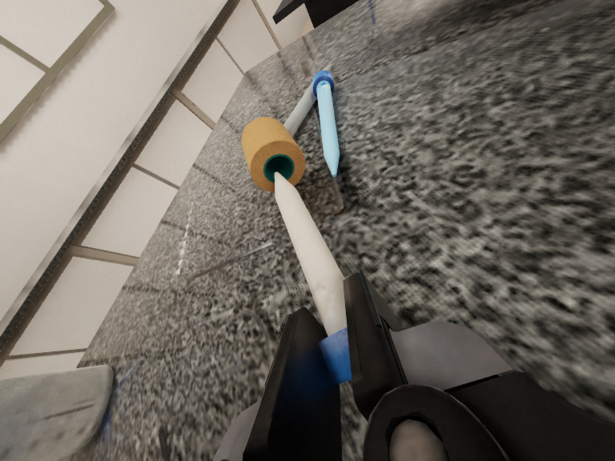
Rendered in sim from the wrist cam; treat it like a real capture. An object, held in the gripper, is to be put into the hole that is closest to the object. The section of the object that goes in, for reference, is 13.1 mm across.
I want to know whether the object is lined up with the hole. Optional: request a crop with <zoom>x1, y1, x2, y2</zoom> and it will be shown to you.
<zoom>210, 140, 310, 240</zoom>
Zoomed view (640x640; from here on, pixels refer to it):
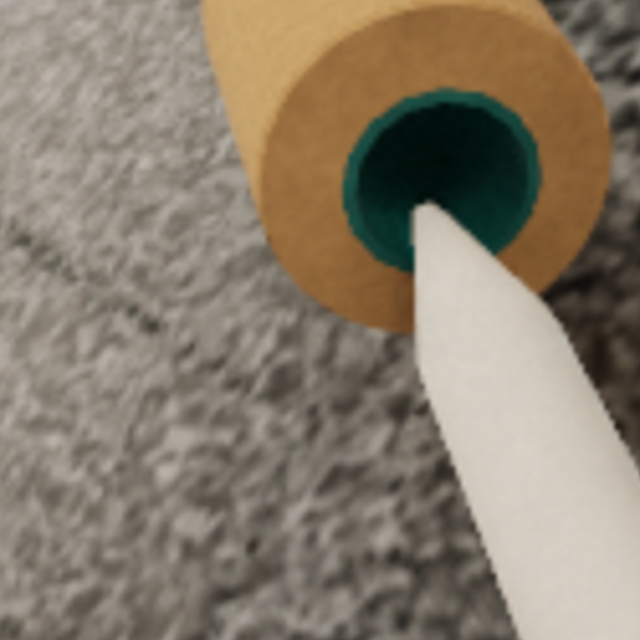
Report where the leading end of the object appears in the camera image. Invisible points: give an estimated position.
(427, 216)
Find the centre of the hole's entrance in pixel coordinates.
(444, 188)
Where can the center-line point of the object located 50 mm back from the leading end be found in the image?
(597, 585)
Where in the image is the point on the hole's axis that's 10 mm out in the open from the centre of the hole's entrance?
(471, 243)
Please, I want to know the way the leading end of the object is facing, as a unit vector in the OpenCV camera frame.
[-0.35, -0.74, 0.57]
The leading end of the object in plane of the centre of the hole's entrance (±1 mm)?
no
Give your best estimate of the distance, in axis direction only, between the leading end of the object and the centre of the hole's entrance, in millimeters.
2.9 mm
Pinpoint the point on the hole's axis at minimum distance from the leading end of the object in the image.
(452, 203)
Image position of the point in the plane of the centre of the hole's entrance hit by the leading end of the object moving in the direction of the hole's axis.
(420, 200)
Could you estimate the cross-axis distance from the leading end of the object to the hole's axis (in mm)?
2.7 mm
